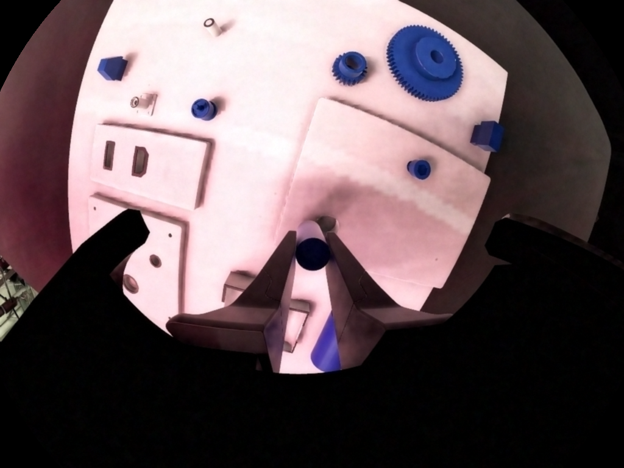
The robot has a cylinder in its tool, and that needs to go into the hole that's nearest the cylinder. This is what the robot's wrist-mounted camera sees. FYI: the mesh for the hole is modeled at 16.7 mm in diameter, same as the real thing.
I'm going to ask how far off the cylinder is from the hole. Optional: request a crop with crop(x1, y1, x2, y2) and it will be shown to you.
crop(270, 190, 380, 300)
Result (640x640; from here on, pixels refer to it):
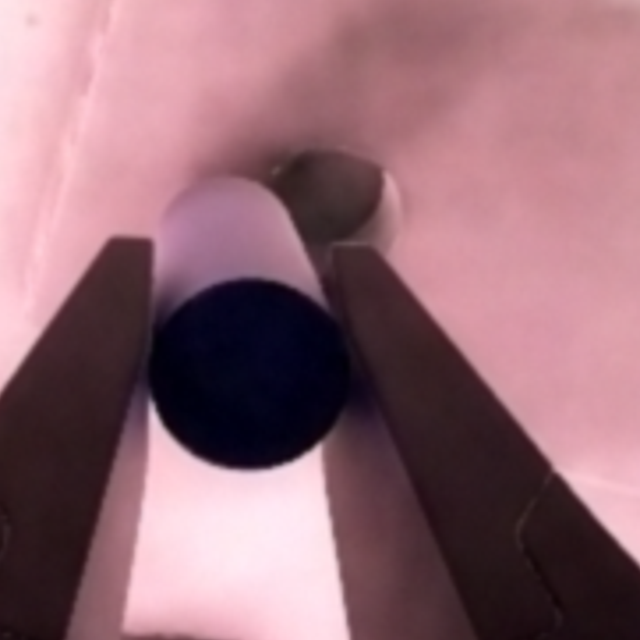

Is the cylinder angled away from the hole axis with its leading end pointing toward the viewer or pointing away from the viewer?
away

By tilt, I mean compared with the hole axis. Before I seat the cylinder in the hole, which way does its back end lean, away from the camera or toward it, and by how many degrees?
Toward the camera, by 8 degrees.

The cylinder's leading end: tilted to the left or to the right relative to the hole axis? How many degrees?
2° left

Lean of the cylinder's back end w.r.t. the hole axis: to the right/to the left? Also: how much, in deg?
2° right
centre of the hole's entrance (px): (329, 217)
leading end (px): (225, 245)
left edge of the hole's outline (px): (258, 231)
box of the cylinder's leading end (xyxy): [155, 175, 295, 313]
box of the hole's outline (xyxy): [257, 147, 400, 284]
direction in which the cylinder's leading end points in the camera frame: [-0.05, -0.21, 0.98]
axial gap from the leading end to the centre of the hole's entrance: 4.8 mm
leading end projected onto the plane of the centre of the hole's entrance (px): (223, 231)
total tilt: 8°
